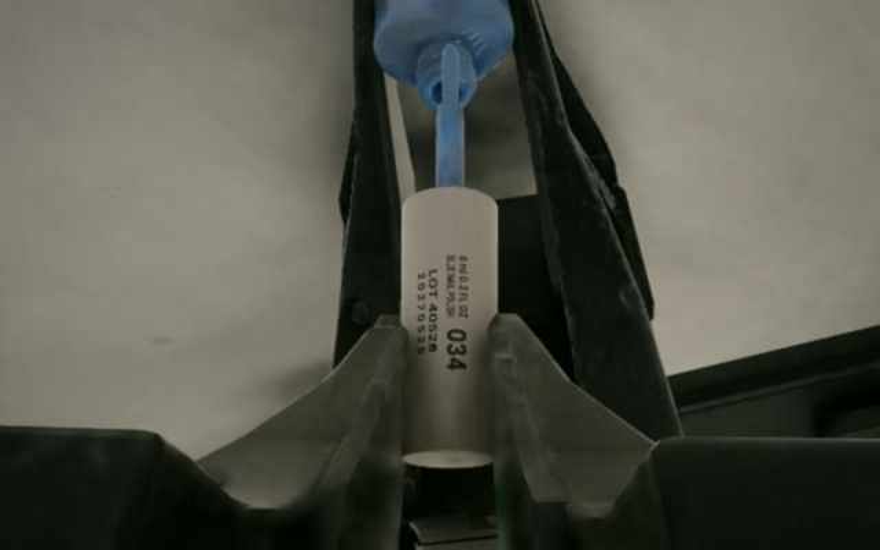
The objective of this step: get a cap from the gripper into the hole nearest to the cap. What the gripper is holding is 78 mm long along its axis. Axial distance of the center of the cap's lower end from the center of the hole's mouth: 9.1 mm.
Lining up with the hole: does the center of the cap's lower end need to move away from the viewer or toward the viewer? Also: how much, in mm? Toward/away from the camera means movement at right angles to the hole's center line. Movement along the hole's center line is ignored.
away, 17.8 mm
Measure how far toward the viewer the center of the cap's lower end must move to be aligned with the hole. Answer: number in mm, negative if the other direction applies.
-17.8
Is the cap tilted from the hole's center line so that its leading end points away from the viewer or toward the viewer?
toward
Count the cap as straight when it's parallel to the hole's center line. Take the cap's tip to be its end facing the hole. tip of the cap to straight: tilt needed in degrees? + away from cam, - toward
+19.1°
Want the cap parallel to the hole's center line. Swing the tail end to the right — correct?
yes
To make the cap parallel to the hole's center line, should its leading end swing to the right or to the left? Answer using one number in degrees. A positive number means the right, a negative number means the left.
-4.4
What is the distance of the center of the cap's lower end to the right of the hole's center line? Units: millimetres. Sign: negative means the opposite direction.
1.5
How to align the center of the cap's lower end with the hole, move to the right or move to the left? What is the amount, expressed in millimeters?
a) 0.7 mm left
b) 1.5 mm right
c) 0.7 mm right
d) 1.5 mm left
d
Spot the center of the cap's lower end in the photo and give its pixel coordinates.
(450, 45)
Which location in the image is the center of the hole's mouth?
(447, 93)
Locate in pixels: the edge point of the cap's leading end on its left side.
(443, 46)
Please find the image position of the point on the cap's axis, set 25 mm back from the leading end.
(449, 162)
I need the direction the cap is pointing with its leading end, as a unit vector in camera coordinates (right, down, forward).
[0.01, -0.93, 0.38]
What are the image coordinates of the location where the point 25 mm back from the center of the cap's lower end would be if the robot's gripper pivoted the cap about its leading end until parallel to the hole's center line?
(458, 130)
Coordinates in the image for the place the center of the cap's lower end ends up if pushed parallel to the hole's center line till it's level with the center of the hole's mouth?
(448, 19)
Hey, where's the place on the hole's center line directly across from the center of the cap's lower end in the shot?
(449, 121)
